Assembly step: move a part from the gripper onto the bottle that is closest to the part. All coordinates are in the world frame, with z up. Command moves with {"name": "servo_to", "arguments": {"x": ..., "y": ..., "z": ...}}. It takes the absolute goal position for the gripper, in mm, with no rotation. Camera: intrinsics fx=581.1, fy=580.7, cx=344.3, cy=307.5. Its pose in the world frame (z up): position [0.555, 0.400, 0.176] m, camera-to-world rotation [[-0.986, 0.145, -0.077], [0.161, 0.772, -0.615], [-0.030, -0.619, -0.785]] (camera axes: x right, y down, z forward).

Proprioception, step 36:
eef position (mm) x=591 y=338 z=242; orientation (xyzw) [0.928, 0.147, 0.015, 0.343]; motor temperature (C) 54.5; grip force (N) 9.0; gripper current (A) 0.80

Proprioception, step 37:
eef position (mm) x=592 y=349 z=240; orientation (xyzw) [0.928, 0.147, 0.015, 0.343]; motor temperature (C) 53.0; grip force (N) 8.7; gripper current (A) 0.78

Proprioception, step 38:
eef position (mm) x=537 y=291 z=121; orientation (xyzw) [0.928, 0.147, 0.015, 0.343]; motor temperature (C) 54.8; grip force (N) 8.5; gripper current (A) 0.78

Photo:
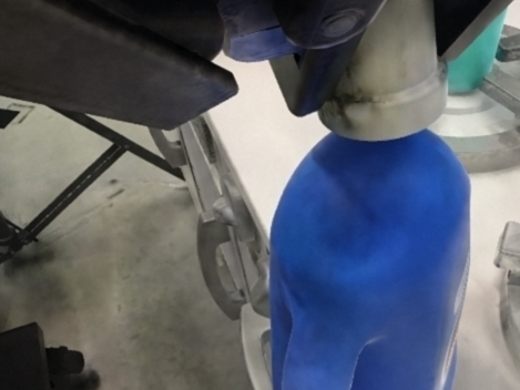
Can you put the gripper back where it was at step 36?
{"name": "servo_to", "arguments": {"x": 591, "y": 338, "z": 242}}
